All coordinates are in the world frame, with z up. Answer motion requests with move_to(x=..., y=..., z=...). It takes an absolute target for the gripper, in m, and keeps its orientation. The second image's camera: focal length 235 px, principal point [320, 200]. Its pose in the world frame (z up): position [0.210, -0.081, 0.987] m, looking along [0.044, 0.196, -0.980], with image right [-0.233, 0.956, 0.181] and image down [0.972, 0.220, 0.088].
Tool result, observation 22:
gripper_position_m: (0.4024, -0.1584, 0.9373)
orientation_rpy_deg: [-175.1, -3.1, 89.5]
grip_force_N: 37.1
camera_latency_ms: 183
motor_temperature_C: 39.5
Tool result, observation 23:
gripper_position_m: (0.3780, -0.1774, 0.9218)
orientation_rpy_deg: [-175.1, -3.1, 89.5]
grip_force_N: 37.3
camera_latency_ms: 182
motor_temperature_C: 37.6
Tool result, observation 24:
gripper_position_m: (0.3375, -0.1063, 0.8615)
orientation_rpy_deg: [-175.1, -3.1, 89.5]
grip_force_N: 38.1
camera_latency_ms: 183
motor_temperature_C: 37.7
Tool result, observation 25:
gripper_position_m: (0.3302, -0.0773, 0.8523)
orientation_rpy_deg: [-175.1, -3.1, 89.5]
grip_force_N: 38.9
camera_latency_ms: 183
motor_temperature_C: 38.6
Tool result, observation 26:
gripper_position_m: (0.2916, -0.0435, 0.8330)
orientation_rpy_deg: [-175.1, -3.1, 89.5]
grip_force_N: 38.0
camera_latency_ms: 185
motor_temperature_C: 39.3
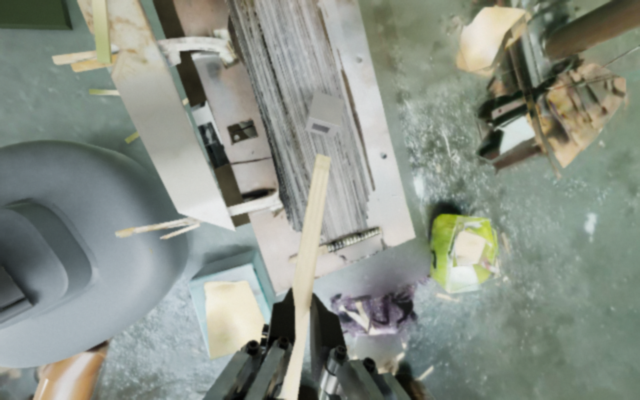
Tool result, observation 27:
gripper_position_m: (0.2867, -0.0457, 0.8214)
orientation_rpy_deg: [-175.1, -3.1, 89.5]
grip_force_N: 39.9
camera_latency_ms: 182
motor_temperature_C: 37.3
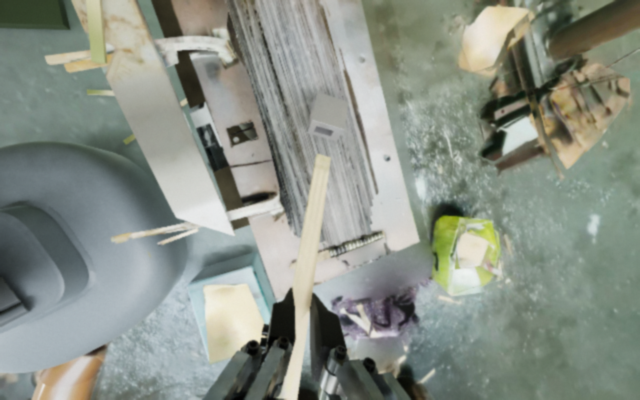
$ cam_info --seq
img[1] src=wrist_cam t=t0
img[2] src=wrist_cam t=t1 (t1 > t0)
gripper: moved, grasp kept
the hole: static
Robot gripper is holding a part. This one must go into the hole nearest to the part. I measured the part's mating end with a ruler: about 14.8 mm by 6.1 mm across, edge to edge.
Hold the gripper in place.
move_to(x=0.2867, y=-0.0457, z=0.8214)
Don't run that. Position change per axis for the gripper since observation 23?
(-0.0913, 0.1317, -0.1004)
